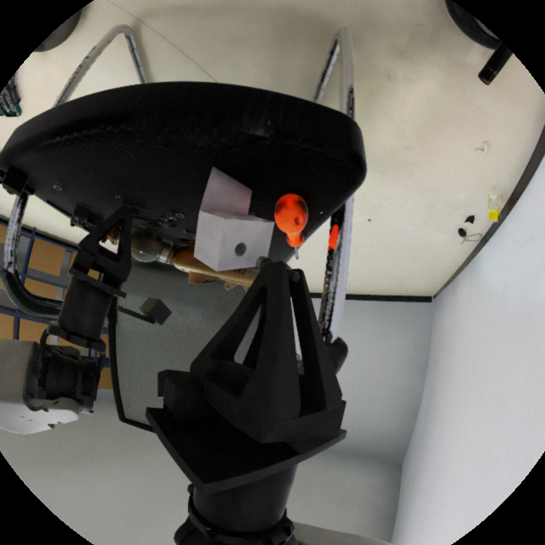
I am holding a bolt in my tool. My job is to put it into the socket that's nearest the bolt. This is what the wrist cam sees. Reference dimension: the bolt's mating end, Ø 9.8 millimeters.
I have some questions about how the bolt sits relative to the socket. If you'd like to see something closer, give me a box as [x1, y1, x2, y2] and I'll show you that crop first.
[230, 220, 330, 320]
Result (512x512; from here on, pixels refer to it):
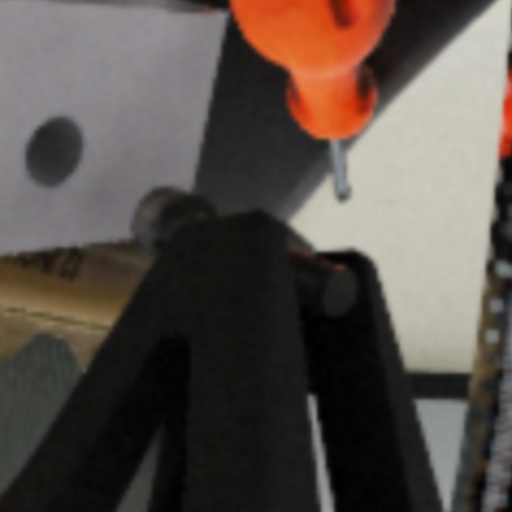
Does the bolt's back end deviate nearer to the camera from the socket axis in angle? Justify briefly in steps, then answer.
If it were straight, the bolt would be seen about 50° from end-on
It's seen about 39° from end-on
Its back end leans 50 - 39 = 11° nearer to the camera, so its leading end points further from the camera
Answer: Yes
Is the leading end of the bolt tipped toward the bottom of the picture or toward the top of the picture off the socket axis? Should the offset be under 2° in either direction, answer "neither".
Down
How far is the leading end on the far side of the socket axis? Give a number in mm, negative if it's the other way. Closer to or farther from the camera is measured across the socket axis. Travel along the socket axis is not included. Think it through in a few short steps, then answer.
Leading end at [159, 221], socket at [54, 152]
Gap along the axis ≈ 21.1 mm
Pushed straight in, it lands at [56, 171]
Its miss has a component of 9.2 px further from the camera
Scale that way ≈ 5.18 px/mm
Offset = 9.2 / 5.18 = 1.8 mm
Answer: 1.8
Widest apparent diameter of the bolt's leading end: 76 px
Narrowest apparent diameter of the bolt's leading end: 58 px
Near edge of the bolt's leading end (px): [132, 208]
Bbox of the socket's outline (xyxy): [25, 116, 83, 187]
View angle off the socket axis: 43°
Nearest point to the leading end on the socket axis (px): [159, 200]
